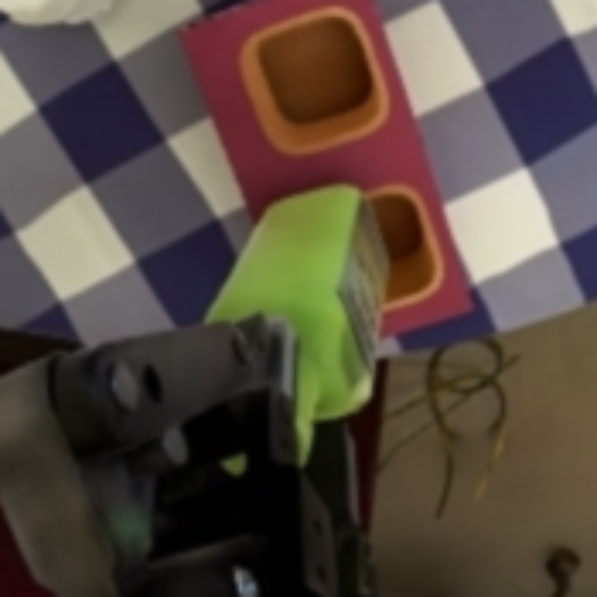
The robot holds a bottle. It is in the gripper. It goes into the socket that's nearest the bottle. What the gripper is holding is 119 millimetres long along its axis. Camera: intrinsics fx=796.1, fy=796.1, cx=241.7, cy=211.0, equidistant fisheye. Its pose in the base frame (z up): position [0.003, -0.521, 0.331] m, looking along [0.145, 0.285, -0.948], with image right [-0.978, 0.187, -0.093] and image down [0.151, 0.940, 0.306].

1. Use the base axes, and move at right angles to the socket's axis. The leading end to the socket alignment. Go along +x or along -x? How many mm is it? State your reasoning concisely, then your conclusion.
Move right ≈ 17.1 mm, along [-1.00, 0.04, 0.00]
Move to the far side ≈ 10.5 mm, along [0.04, 1.00, 0.00]
x: 17.1 × -1.0 + 10.5 × 0.04 = -16.7 mm
Answer: 16.7 mm -x
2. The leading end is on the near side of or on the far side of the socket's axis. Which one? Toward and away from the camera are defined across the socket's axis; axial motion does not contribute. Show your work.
Leading end at [326, 242], socket at [376, 253]
Gap along the axis ≈ 11.2 mm
Pushed straight in, it lands at [326, 231]
Its miss has a component of 27.0 px to the near side
Scale that way ≈ 2.58 px/mm
Offset = 27.0 / 2.58 = 10.5 mm
Answer: near side
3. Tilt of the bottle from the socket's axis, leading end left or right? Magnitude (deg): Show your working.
Leading end at [326, 242]
50 mm back along its center line: [304, 311]
If it were straight, that would be at [327, 300]
The difference has a component of 24.9 px left
At about 3.42 px/mm, that's 24.9 / 3.42 = 7.3 mm
Its tail end leans asin(7.3 / 50) = 8° that way, so its leading end points right
Answer: 8° right
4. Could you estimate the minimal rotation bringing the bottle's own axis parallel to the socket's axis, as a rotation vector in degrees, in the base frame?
[3, -9, 0]
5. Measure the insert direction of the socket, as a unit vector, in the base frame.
[0.00, 0.00, -1.00]
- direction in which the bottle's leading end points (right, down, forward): [0.23, -0.37, 0.90]
